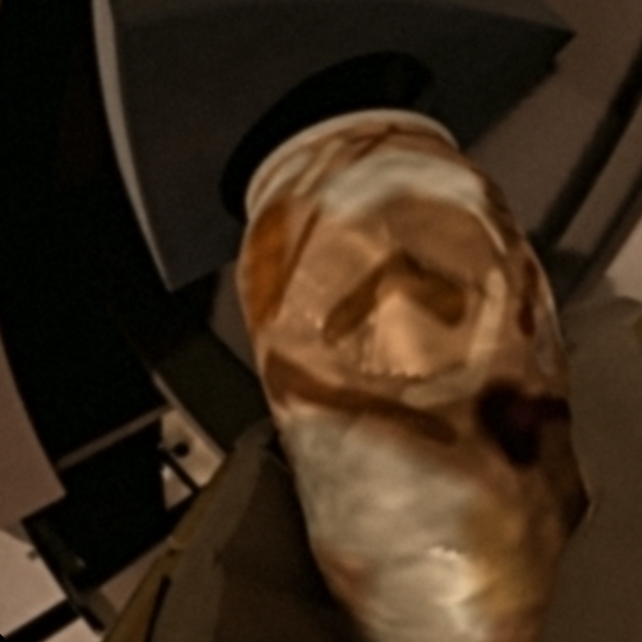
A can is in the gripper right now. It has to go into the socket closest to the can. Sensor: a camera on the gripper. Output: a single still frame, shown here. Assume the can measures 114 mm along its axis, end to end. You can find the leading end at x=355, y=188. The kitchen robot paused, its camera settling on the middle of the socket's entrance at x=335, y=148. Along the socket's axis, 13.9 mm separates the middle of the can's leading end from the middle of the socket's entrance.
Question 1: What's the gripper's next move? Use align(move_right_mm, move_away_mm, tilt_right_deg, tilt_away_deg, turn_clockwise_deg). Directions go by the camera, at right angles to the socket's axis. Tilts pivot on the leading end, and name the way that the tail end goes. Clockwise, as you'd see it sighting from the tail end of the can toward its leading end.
align(1.7, 2.9, 14, 14, 0)
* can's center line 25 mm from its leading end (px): x=384, y=277
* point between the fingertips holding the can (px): x=424, y=383
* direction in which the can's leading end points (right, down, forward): [-0.32, -0.90, 0.31]
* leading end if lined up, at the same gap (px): x=362, y=187
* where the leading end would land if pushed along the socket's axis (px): x=327, y=148
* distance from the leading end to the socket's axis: 3.3 mm
